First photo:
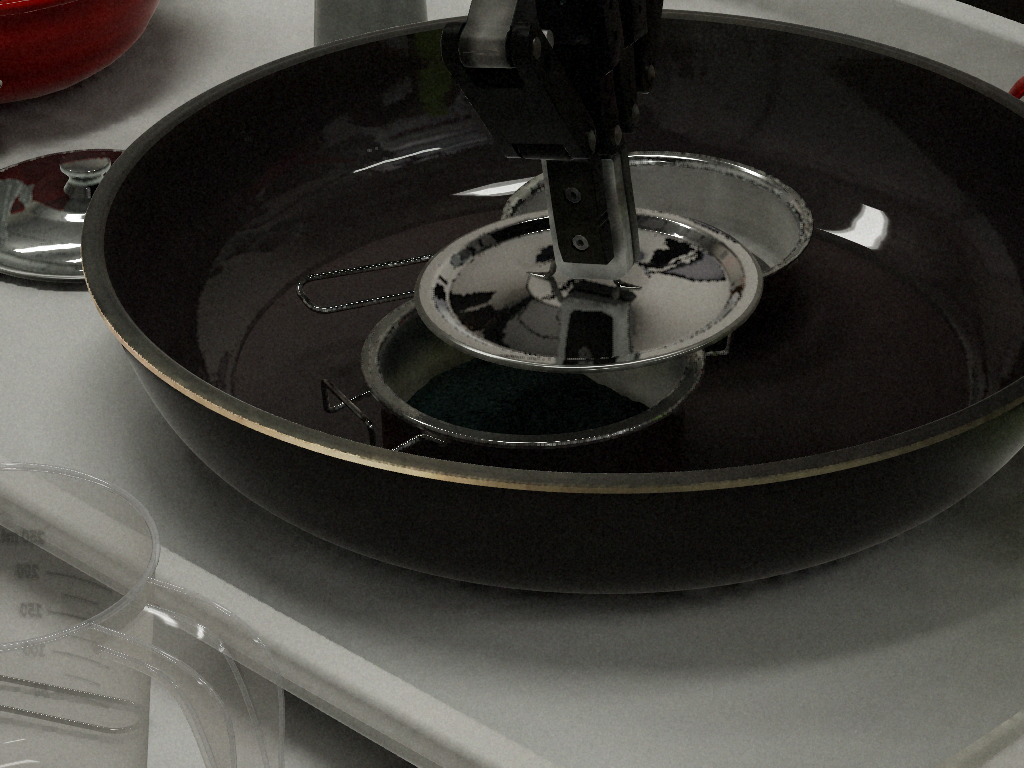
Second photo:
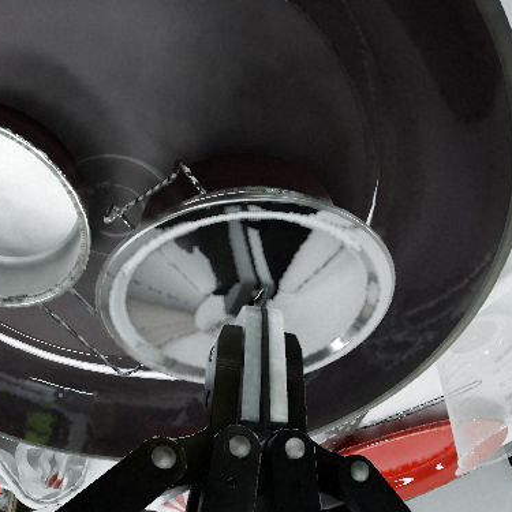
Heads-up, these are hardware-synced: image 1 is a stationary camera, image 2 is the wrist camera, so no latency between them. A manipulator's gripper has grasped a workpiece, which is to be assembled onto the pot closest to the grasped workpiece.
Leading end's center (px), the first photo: (588, 293)
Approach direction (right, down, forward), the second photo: [-0.01, -0.61, 0.80]
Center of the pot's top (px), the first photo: (532, 354)
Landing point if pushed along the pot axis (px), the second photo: (242, 265)
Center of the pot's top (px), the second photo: (244, 294)
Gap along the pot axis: 20.1 mm

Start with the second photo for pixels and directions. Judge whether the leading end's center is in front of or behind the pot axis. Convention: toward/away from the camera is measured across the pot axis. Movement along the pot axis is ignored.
In front

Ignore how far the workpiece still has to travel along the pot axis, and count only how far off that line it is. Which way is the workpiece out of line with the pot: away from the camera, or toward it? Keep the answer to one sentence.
It is out of line toward the camera.

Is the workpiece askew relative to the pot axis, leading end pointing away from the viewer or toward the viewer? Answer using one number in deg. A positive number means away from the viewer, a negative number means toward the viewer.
-2

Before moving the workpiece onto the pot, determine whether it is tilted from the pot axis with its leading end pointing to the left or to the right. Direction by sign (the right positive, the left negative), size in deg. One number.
+1

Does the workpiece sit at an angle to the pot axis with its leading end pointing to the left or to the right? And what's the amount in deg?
1° right
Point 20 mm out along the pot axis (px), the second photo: (249, 336)
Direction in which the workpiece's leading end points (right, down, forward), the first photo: [0.05, 0.87, 0.49]
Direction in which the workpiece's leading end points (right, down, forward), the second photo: [0.00, -0.64, 0.77]
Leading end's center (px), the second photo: (247, 307)
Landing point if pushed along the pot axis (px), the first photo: (588, 354)
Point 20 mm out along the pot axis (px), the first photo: (532, 293)
